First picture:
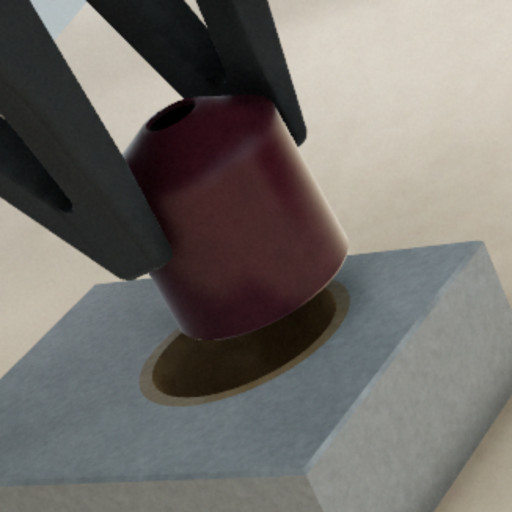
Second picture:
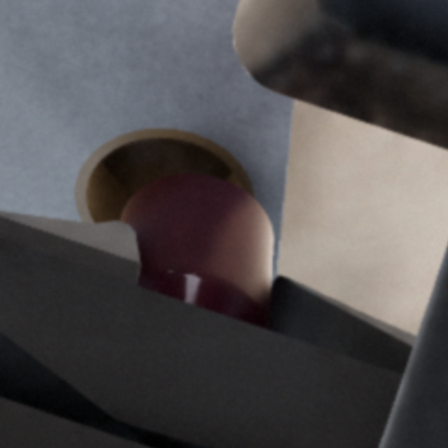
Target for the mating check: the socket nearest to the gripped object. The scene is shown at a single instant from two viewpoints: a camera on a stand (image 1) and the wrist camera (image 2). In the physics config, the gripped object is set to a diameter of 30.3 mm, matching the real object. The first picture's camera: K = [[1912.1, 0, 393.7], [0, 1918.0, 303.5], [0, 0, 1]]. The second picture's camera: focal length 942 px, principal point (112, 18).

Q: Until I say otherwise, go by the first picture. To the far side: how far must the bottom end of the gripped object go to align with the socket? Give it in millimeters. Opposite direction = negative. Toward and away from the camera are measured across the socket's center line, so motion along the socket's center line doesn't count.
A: -3
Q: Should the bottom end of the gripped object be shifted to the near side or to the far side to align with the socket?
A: near side
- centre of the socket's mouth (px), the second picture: (163, 201)
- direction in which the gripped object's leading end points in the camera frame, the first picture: [0.41, 0.79, 0.45]
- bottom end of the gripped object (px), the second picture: (195, 234)
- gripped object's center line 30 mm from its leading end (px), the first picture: (175, 125)
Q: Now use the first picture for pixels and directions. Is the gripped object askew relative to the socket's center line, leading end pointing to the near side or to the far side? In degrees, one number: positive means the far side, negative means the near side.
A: 2
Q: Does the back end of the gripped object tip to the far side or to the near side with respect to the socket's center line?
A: near side
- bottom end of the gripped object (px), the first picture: (263, 282)
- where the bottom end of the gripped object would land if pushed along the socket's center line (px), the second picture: (196, 213)
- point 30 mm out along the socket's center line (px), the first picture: (165, 176)
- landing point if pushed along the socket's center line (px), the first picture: (278, 314)
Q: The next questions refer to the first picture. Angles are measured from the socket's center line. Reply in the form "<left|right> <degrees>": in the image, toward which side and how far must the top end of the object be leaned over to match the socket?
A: right 4
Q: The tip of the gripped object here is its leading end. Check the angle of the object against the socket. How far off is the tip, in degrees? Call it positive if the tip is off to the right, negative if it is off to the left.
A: +4°
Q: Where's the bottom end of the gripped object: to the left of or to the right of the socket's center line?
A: right
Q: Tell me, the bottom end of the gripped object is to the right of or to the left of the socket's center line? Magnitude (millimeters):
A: right, 7 mm
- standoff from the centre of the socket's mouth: 6 mm
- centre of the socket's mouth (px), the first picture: (243, 338)
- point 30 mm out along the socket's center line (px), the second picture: (155, 314)
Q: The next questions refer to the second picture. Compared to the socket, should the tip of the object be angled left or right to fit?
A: Left.
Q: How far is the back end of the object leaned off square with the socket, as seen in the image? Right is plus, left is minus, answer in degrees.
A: -4°
